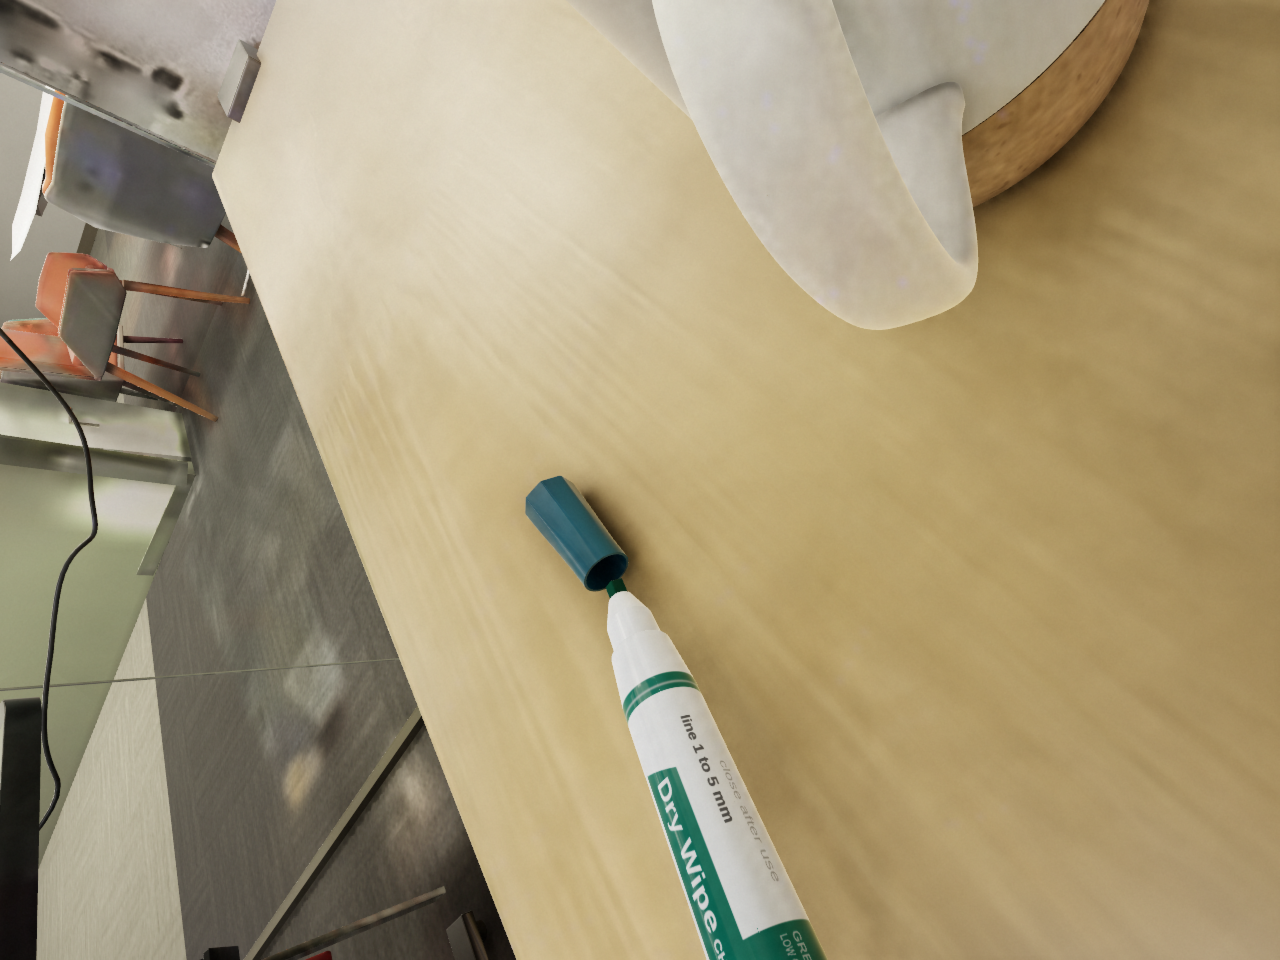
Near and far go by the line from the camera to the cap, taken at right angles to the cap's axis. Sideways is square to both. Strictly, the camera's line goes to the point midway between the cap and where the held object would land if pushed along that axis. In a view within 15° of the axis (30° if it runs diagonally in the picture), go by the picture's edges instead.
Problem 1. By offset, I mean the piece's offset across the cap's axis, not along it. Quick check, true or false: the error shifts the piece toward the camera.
True
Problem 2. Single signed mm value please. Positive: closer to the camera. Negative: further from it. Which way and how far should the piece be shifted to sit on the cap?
-2.5
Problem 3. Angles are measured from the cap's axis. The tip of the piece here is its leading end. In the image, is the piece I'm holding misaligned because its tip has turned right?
Yes
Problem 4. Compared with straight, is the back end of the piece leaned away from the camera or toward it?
Toward the camera
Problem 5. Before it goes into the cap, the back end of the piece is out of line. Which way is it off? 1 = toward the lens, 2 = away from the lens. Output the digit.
1
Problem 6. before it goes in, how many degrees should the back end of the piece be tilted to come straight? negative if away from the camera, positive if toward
-10°
